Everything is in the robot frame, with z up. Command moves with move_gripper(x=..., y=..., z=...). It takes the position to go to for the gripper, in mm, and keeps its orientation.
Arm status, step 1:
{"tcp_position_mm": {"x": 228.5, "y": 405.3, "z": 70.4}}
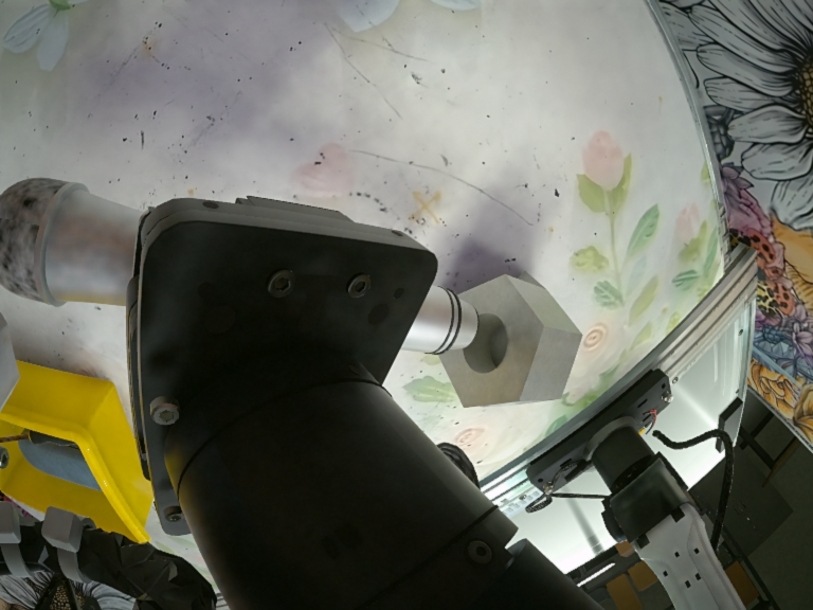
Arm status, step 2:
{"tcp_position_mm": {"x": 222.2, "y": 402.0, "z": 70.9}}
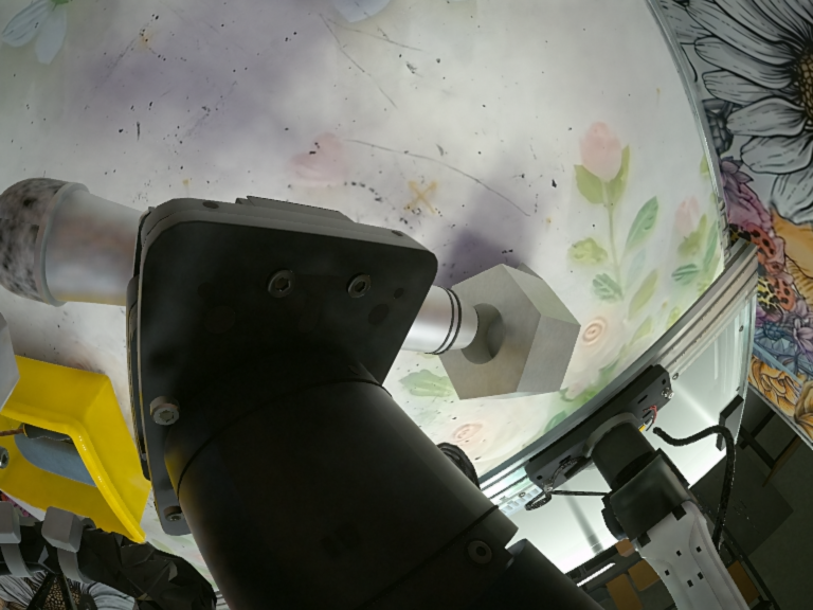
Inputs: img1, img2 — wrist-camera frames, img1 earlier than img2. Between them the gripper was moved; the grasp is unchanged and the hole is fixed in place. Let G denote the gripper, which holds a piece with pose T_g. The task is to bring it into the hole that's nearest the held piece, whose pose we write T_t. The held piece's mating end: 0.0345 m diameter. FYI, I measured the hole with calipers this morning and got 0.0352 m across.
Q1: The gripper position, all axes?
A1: {"x": 222.2, "y": 402.0, "z": 70.9}
